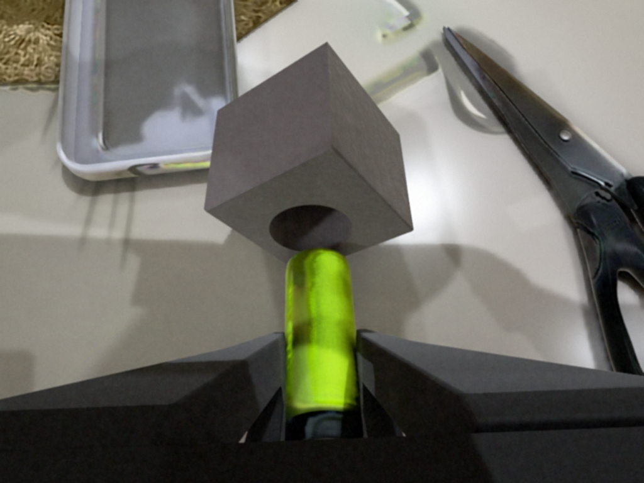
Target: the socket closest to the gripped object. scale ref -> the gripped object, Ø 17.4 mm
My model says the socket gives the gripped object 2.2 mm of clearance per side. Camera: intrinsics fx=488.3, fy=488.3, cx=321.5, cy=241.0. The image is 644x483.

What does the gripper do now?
Swing the gripped object's tail end 6 degrees farther from the camera, pivoting on its leading end. Move the gripped object 1.7 mm left and 10.0 mm closer to the camera. Then guide it straight in.
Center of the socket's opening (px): [310, 230]
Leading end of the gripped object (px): [318, 265]
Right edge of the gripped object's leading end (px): [349, 264]
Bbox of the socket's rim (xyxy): [268, 204, 352, 252]
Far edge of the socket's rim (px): [311, 252]
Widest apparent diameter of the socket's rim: 84 px
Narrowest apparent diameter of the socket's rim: 47 px
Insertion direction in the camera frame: [-0.02, -0.84, 0.55]
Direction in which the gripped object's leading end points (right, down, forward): [-0.03, -0.77, 0.63]
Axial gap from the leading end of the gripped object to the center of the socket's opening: 4.7 mm
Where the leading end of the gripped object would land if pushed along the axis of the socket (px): [317, 250]
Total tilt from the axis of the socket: 6 degrees
